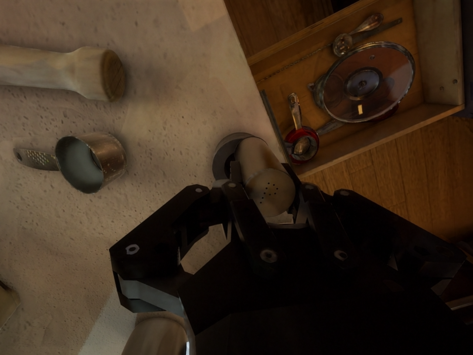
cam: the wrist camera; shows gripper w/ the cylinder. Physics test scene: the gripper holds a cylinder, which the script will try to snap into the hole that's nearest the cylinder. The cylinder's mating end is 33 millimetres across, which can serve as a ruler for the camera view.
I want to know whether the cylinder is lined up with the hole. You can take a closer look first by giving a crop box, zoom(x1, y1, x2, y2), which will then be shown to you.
zoom(170, 90, 290, 210)
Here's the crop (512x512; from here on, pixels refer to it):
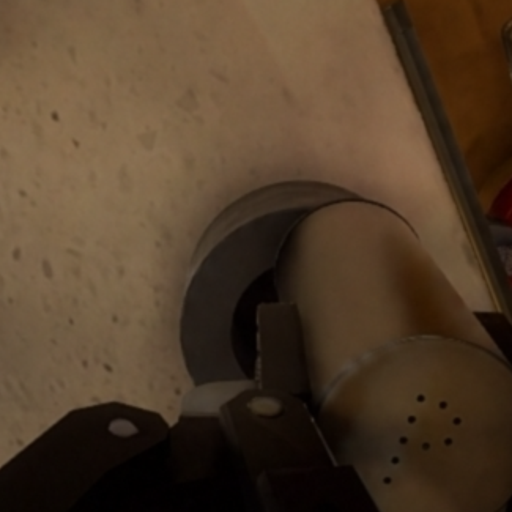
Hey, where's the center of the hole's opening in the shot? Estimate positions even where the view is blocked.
[308, 333]
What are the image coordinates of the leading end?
[349, 273]
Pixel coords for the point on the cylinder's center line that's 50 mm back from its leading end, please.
[386, 360]
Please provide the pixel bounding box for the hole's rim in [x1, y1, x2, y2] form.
[230, 258, 384, 404]
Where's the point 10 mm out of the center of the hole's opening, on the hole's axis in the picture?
[311, 350]
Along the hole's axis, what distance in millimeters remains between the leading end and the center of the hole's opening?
2.4 mm
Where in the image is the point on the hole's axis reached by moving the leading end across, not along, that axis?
[308, 337]
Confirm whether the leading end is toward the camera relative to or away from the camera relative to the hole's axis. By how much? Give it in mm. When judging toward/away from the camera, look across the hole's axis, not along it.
toward, 11.6 mm
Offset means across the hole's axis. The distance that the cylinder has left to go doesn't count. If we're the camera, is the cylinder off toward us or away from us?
toward us
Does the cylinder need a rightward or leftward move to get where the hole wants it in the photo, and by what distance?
Leftward, 12.3 mm
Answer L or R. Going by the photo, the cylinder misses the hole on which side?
R
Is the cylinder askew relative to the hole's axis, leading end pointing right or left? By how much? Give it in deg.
left, 1°
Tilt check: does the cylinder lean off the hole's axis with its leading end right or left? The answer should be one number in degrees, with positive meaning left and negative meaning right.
+1
